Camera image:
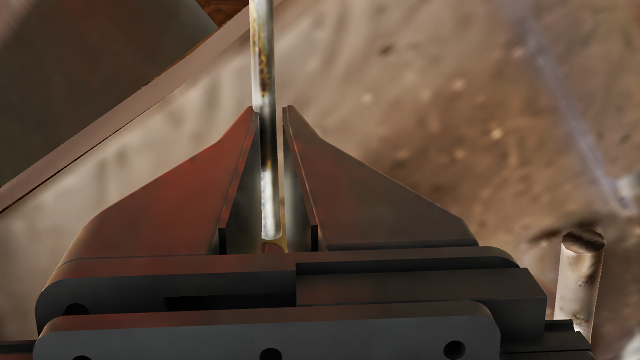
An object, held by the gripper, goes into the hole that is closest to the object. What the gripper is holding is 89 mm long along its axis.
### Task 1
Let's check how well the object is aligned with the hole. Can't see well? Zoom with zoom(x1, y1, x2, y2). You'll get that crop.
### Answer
zoom(170, 130, 340, 300)
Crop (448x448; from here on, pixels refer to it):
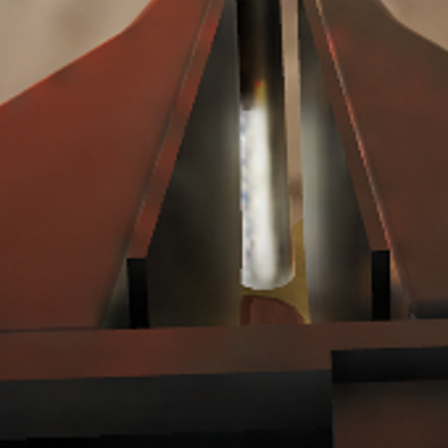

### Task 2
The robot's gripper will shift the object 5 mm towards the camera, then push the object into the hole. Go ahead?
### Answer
No. Tilt the object's tail end 8.2 degrees right and 2.1 degrees towards the camera, pivoting on its leading end. Then make that move, and guide it straight in.

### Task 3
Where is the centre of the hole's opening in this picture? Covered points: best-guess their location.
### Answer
(262, 319)

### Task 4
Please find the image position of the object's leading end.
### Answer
(264, 273)

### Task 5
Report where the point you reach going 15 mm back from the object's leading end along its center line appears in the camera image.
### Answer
(258, 132)

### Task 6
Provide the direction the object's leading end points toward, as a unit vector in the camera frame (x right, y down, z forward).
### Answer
[0.00, 0.87, 0.49]

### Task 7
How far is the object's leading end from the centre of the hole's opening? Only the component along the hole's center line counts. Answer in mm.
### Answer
1 mm

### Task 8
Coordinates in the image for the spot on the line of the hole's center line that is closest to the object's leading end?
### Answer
(264, 306)

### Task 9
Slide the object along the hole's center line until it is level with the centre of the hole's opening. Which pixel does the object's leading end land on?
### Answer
(262, 285)

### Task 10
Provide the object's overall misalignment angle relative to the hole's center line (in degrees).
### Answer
8.5
